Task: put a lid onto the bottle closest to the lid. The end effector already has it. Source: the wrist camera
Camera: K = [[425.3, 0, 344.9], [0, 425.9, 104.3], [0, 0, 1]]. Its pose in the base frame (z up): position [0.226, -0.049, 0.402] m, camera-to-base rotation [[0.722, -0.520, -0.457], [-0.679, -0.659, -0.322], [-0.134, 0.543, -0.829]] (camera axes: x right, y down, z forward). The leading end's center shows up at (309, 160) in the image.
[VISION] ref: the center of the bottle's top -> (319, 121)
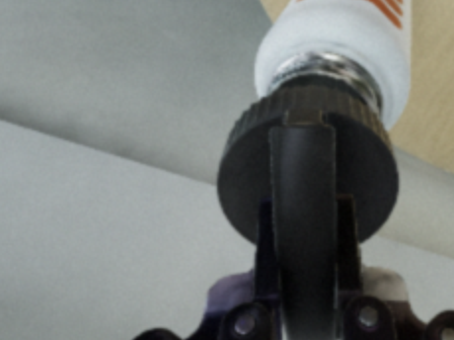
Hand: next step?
Swing the lid's back end 9.2° to the left and 10.3° further from the camera, pivoting on its leading end. Move the lid 1.5 mm to the left and 9.5 mm further from the camera. Then guide it straight on.
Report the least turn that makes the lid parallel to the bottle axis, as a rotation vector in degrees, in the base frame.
[-3, -13, 0]
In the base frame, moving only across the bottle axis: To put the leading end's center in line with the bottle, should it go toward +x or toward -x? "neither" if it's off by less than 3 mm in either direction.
-x
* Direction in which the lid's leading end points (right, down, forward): [-0.07, -0.44, 0.90]
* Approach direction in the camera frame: [0.13, -0.54, 0.83]
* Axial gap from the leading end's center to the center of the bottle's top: 40.4 mm
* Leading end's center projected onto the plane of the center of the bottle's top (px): (326, 107)
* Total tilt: 13.8°
